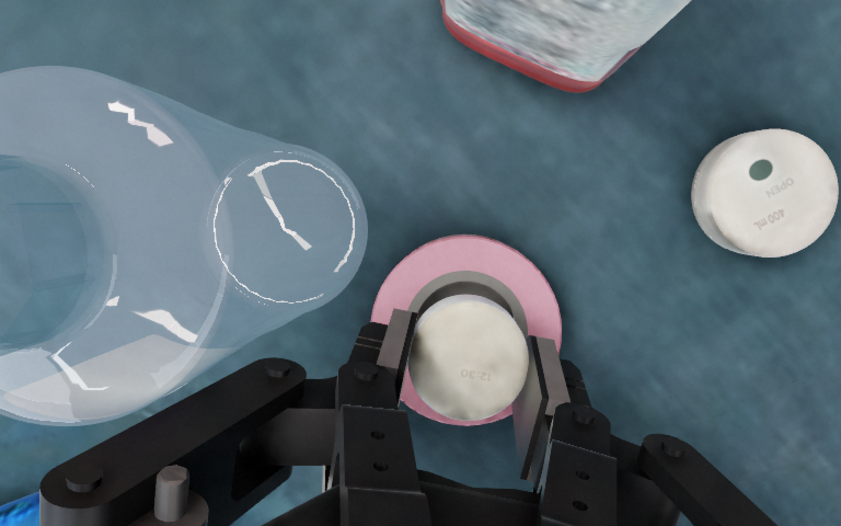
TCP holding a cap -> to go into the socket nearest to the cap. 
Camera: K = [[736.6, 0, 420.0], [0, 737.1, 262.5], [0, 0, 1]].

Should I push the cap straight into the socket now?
No. Tilt the cap's rear end 2° left, pivoting on its leading end. Then push it straight in.
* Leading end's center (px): (465, 349)
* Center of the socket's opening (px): (465, 332)
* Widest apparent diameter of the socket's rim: 103 px
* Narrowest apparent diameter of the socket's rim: 101 px
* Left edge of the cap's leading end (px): (409, 349)
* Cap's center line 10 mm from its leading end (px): (467, 356)
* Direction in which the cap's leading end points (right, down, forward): [0.01, -0.05, 1.00]

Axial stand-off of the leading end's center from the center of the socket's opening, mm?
Unclear when looking along the axis: about 19 to 44 mm. A look from the side would settle it.
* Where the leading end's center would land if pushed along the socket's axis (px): (464, 330)
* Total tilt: 3°
